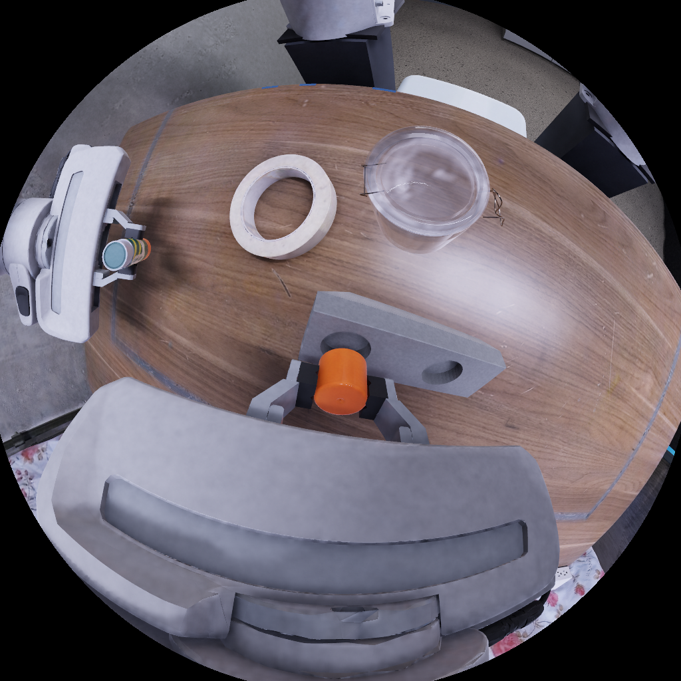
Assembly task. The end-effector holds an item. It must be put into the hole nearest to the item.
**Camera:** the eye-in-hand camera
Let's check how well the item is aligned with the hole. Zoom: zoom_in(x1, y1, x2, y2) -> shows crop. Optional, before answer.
zoom_in(250, 290, 410, 450)
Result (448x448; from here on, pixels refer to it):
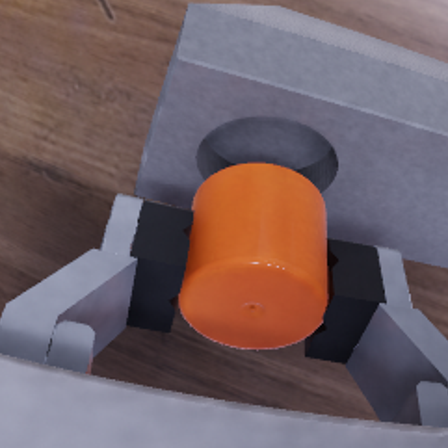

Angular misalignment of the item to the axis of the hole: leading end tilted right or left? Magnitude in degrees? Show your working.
Leading end at (259, 212)
20 mm back along its center line: (253, 291)
If it were straight, that would be at (251, 301)
The difference has a component of 1.4 px right
At about 5.54 px/mm, that's 1.4 / 5.54 = 0.3 mm
Its back end leans asin(0.3 / 20) = 1° that way, so its leading end points left
So: left, 1 deg

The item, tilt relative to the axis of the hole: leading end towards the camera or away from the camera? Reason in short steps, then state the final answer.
If it were straight, the item would be seen about 55° from end-on
It's seen about 45° from end-on
Its back end leans 55 - 45 = 10° towards the camera, so its leading end points away from the camera
So: away

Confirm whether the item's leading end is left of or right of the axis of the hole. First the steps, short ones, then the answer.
Leading end at (259, 212), hole at (266, 165)
Gap along the axis ≈ 15.0 mm
Pushed straight in, it lands at (263, 155)
Its miss has a component of 3.9 px left
Scale that way ≈ 4.66 px/mm
Offset = 3.9 / 4.66 = 0.8 mm
So: left

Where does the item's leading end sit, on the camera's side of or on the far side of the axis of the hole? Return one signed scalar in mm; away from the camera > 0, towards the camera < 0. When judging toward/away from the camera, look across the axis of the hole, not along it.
-3.2

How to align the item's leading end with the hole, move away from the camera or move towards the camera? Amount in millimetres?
away, 3.2 mm

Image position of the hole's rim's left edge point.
(196, 159)

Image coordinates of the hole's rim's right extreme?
(337, 170)

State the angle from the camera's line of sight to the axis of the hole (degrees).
51 deg

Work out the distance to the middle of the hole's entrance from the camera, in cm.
14.7 cm
